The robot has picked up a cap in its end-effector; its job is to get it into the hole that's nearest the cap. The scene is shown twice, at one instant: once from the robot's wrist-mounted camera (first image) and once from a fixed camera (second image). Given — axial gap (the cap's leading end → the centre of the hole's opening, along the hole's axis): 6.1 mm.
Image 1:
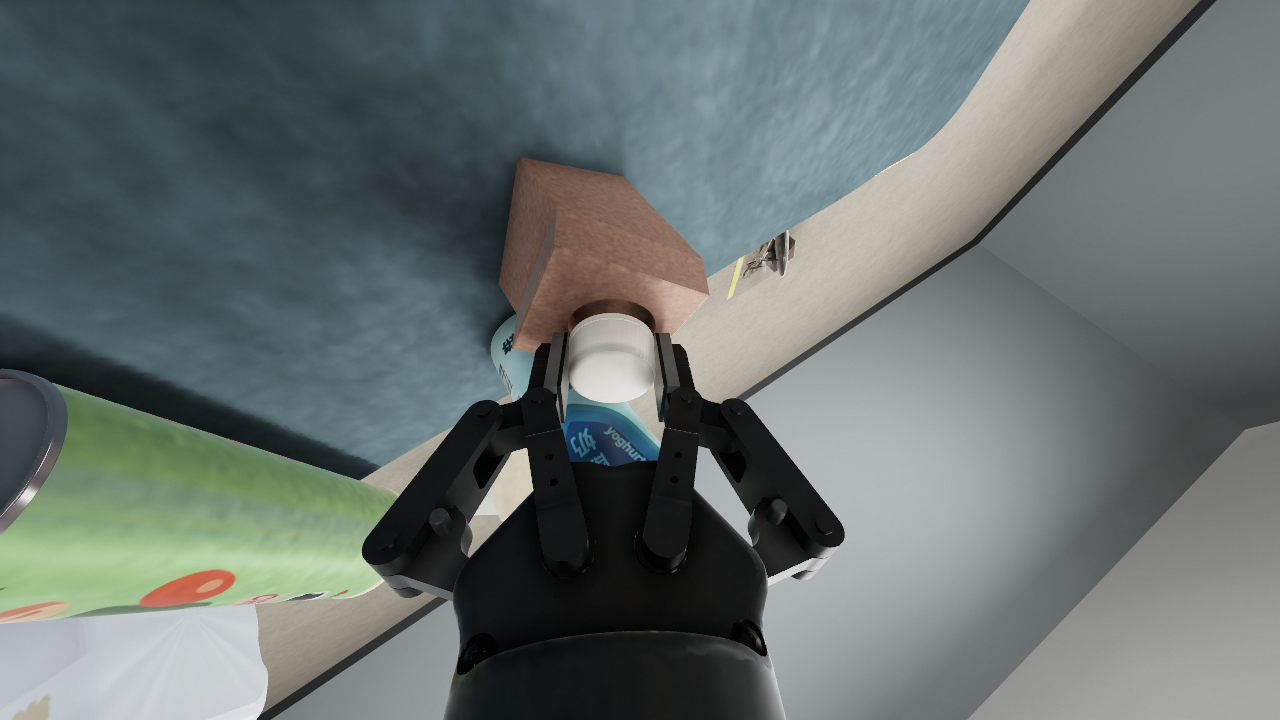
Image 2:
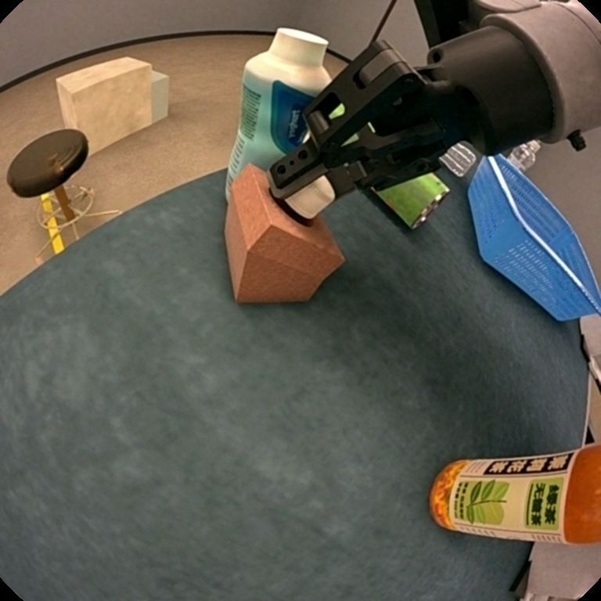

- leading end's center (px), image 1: (611, 344)
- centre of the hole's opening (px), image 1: (612, 328)
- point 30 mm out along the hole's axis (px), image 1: (612, 383)
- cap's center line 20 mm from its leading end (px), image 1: (612, 377)
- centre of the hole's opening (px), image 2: (291, 205)
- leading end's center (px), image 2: (294, 195)
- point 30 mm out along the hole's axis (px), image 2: (321, 175)
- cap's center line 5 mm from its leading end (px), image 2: (299, 191)
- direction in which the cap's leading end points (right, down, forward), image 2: [-0.73, 0.45, 0.51]
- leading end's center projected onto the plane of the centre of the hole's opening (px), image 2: (288, 201)
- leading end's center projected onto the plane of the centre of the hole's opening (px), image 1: (611, 333)
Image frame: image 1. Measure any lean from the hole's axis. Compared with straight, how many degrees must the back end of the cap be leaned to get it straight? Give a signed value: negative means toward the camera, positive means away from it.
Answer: +8°
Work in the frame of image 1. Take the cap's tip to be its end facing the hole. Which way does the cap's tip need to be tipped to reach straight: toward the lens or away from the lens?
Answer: Toward the lens, by 8°.
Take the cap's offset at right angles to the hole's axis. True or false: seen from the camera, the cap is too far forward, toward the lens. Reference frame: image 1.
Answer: False
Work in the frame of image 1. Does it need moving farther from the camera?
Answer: No.
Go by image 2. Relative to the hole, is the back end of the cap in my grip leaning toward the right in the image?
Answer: Yes
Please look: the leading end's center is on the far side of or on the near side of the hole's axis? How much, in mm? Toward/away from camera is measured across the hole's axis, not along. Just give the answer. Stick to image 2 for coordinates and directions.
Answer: far side, 2.4 mm
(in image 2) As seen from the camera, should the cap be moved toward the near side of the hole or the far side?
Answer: near
